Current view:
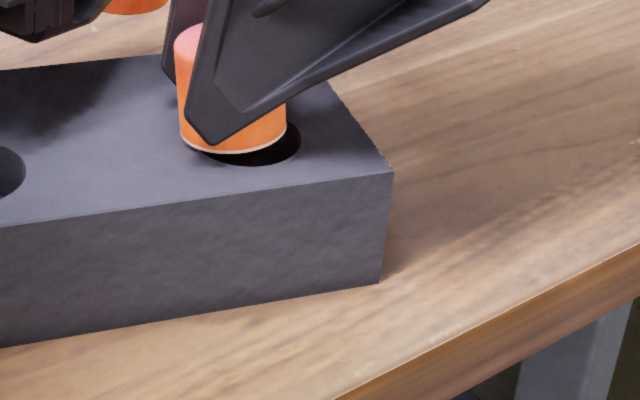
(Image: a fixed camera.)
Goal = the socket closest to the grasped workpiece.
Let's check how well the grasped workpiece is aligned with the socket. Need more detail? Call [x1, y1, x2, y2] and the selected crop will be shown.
[90, 0, 370, 280]
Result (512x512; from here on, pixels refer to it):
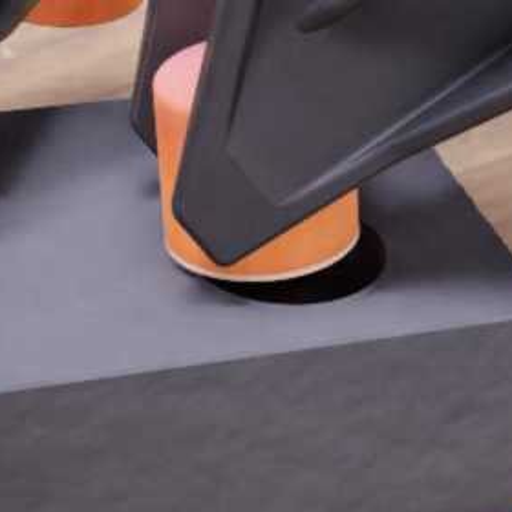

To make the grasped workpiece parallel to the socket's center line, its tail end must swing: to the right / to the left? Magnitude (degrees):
Right, 6 degrees

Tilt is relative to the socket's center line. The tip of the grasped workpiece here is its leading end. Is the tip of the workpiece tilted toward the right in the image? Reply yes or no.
yes

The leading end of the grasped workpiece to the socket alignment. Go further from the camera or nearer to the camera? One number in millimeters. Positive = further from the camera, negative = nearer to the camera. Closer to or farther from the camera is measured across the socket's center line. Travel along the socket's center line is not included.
-0.4
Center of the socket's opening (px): x=286, y=249
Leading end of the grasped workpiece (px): x=262, y=235
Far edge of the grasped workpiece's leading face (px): x=265, y=190
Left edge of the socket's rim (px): x=185, y=243
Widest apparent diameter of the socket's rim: 200 px
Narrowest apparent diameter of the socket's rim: 106 px
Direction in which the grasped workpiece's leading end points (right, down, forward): [0.03, 0.85, 0.52]
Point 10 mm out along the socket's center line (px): x=290, y=188
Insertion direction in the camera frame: [-0.08, 0.82, 0.56]
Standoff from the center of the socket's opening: 1.9 mm
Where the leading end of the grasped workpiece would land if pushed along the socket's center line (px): x=261, y=246
